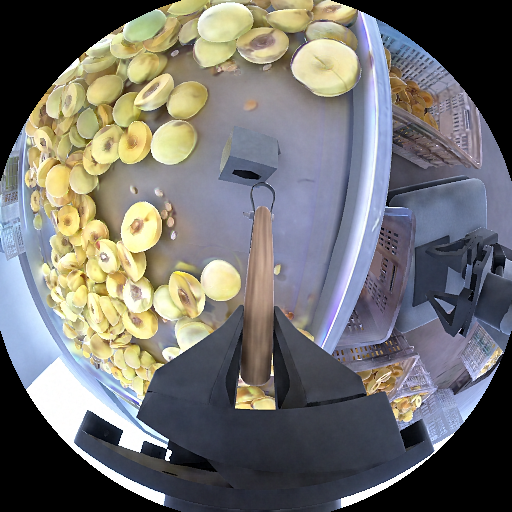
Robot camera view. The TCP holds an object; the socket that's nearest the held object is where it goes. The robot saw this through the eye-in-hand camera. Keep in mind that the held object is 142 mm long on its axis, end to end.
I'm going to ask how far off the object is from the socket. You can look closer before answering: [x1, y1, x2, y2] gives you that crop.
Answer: [170, 140, 290, 260]
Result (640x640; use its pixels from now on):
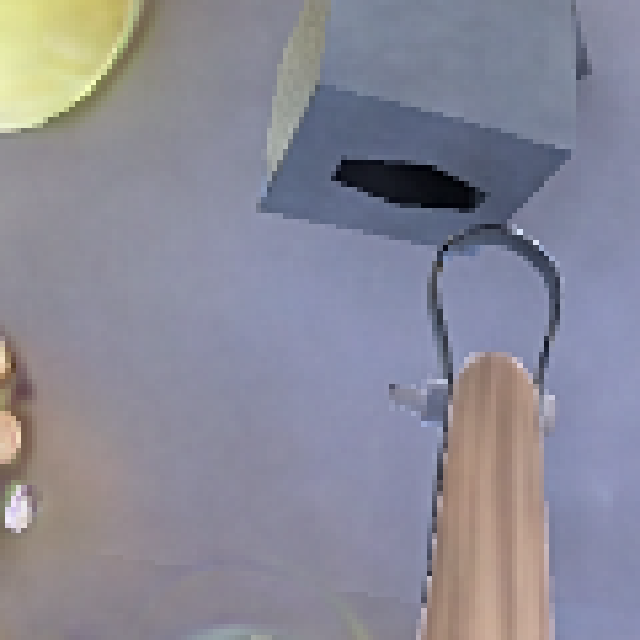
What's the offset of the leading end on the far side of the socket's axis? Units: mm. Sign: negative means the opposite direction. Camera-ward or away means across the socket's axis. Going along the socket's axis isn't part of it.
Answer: -0.4
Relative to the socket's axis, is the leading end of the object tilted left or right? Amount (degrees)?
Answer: Right, 1 degree
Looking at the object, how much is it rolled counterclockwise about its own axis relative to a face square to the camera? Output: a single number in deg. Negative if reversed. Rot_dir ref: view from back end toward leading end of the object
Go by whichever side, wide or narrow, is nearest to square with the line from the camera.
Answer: -10
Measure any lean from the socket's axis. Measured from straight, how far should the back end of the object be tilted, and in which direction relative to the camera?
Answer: 8°, away from the camera
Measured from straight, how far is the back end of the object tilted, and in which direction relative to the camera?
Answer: 8°, toward the camera
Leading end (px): (497, 232)
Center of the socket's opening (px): (410, 185)
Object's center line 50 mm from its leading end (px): (486, 550)
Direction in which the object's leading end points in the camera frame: [0.04, -0.96, 0.27]
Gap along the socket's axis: 8.2 mm
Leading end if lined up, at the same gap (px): (407, 230)
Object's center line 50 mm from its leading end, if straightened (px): (489, 564)
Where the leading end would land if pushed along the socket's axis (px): (498, 187)
